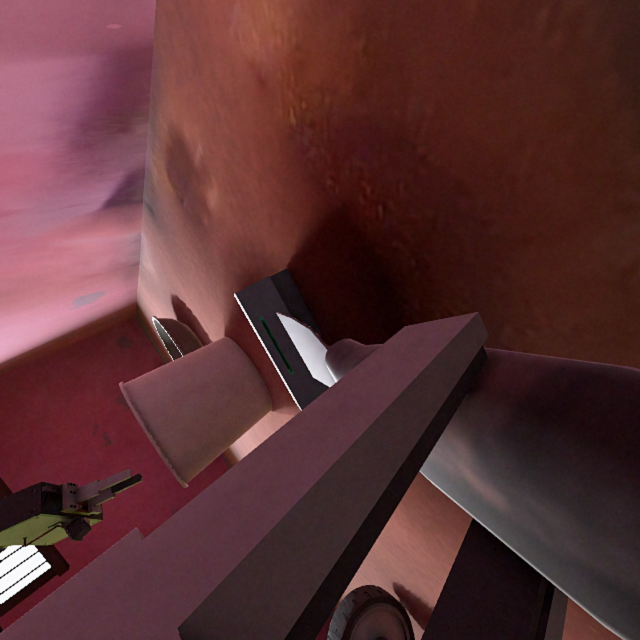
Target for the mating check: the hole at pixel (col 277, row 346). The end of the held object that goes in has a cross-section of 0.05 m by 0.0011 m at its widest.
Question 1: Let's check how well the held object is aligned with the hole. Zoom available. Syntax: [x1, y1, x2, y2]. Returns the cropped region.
[250, 290, 380, 420]
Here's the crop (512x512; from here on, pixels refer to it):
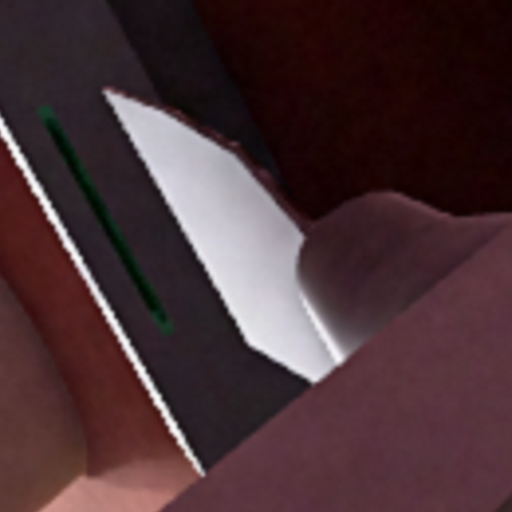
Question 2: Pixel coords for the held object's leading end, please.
(180, 218)
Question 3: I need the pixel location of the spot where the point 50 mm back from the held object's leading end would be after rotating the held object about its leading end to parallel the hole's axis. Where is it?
(263, 260)
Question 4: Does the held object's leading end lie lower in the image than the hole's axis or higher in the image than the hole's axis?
Higher
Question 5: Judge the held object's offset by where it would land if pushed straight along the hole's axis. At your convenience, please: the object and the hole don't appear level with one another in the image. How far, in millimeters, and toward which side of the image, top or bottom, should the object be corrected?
Toward the bottom, 8.0 mm
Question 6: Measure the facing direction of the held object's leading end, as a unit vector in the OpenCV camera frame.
[-0.28, -0.02, 0.96]
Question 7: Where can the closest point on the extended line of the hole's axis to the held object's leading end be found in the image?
(169, 267)
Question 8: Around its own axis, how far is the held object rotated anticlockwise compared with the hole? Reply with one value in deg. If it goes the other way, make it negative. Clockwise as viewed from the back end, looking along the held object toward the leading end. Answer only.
1
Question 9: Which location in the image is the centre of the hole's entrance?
(107, 222)
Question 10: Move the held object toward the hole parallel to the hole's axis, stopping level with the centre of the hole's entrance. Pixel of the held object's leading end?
(115, 185)
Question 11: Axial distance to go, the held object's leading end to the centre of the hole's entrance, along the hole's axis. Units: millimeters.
Can't tell exactly when looking along the axis: about 61 to 89 mm. A look from the side would settle it.
